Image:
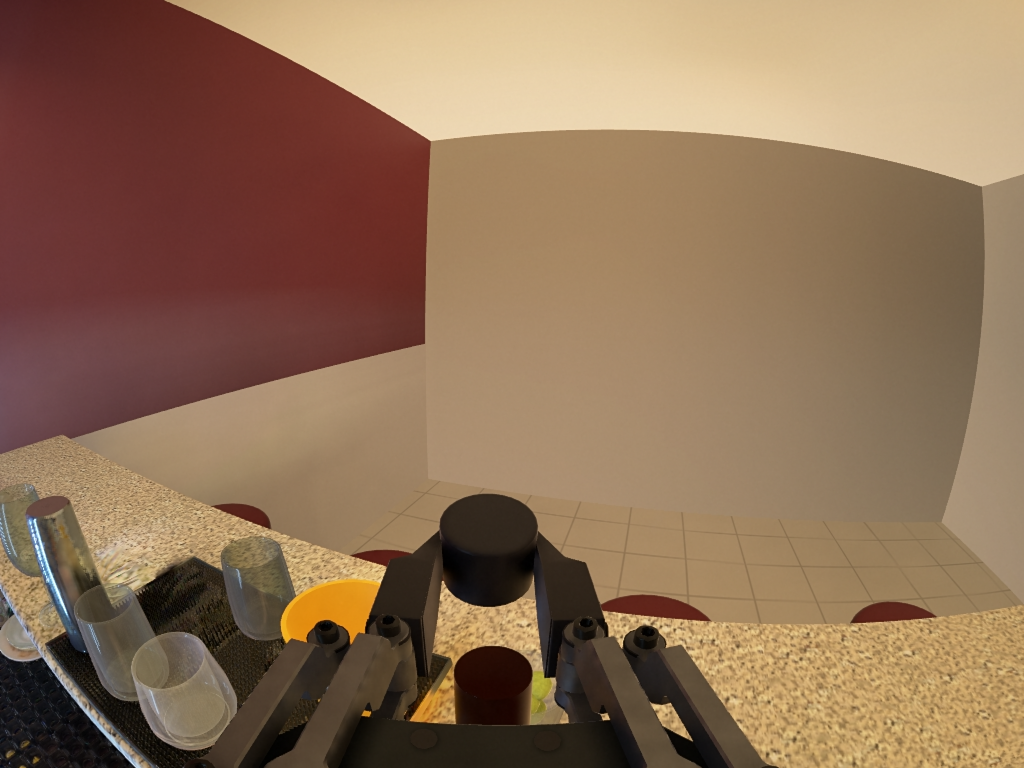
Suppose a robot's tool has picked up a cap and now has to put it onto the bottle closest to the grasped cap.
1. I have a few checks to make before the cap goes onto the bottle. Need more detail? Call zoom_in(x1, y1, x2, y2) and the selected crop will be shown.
zoom_in(350, 380, 690, 720)
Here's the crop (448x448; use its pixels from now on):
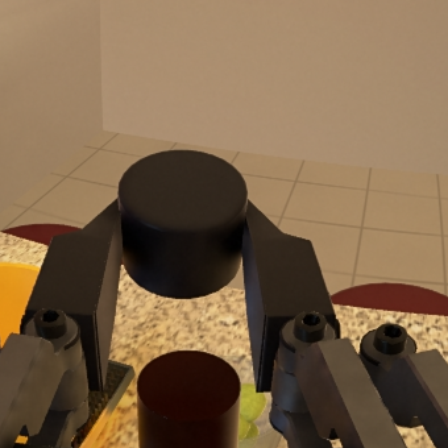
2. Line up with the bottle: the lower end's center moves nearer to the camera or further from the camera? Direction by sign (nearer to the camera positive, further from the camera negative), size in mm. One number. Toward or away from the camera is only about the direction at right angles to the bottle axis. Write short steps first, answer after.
Lower end at (181, 254), bottle at (188, 382)
Gap along the axis ≈ 33.5 mm
Pushed straight on, it lands at (181, 346)
Its miss has a component of 35.7 px further from the camera
Scale that way ≈ 2.42 px/mm
Offset = 35.7 / 2.42 = 14.8 mm
Final answer: +14.8
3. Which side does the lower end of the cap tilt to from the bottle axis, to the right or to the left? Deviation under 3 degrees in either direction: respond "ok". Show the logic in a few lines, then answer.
Lower end at (181, 254)
20 mm back along its center line: (182, 197)
If it were straight, that would be at (182, 188)
The difference has a component of 0.7 px to the right
At about 4.12 px/mm, that's 0.7 / 4.12 = 0.2 mm
Its rear end leans asin(0.2 / 20) = 1° that way, so its lower end points to the left
Final answer: ok
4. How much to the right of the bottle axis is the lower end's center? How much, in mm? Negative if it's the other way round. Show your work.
Lower end at (181, 254), bottle at (188, 382)
Gap along the axis ≈ 33.5 mm
Pushed straight on, it lands at (181, 346)
Its miss has a component of 7.2 px to the left
Scale that way ≈ 3.62 px/mm
Offset = 7.2 / 3.62 = 2.0 mm
Final answer: -2.0
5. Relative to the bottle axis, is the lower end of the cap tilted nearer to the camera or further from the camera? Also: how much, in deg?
further, 11 degrees
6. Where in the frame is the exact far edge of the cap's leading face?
(182, 215)
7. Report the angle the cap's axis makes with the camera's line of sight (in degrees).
44 degrees
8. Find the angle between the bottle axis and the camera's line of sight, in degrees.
43 degrees
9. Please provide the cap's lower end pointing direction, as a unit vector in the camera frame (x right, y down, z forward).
[-0.04, 0.92, 0.38]
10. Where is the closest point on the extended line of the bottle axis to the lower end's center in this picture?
(189, 288)
